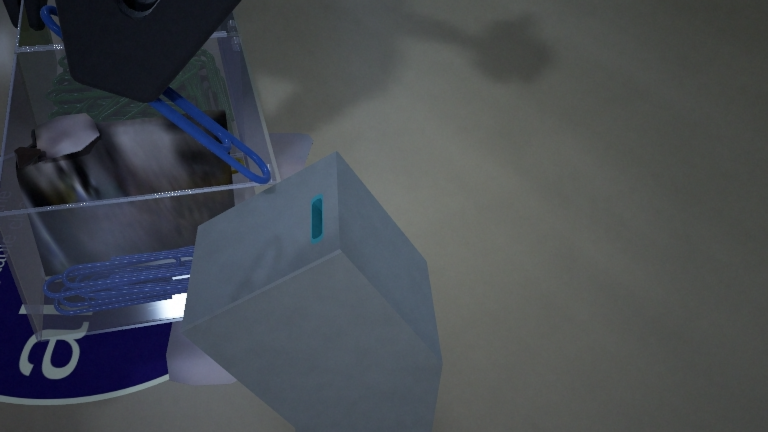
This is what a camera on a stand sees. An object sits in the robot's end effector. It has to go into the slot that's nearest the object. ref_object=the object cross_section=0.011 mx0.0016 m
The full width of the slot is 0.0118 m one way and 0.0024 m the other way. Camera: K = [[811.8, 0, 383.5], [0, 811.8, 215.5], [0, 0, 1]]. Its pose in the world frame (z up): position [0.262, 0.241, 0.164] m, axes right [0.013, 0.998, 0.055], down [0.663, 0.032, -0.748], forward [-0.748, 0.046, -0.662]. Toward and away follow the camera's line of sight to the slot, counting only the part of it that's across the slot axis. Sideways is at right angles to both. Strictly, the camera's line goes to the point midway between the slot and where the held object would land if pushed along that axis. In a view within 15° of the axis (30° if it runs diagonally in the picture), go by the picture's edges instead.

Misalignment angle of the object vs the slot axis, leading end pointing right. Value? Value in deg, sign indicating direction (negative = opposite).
+10

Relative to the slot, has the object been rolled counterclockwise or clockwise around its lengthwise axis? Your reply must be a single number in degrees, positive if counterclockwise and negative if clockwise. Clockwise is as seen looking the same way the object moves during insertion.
+9

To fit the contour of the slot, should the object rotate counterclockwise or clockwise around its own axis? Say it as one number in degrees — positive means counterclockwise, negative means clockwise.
-9

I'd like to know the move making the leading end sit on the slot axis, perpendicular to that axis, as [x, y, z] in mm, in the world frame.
[6.5, 4.6, 3.1]

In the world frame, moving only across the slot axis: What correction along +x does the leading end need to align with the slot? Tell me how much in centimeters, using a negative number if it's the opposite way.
+0.65

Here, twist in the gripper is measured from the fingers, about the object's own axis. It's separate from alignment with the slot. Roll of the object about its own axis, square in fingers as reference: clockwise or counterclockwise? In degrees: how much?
6° clockwise

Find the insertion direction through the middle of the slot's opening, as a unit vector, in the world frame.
[-0.01, 0.56, -0.83]

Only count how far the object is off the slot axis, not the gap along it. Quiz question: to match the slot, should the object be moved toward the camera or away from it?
Toward it

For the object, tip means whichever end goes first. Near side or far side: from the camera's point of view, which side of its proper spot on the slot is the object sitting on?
Far side

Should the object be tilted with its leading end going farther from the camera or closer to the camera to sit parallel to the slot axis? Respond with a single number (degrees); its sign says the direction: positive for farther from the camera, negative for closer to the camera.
+12

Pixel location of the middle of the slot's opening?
(317, 218)

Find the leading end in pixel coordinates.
(270, 179)

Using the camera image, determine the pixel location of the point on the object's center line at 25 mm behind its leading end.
(165, 99)

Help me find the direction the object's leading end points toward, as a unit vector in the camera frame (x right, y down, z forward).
[0.72, 0.57, 0.40]

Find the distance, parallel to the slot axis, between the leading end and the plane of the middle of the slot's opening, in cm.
0.87 cm

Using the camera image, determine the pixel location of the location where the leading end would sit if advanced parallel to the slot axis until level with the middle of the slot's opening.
(295, 207)
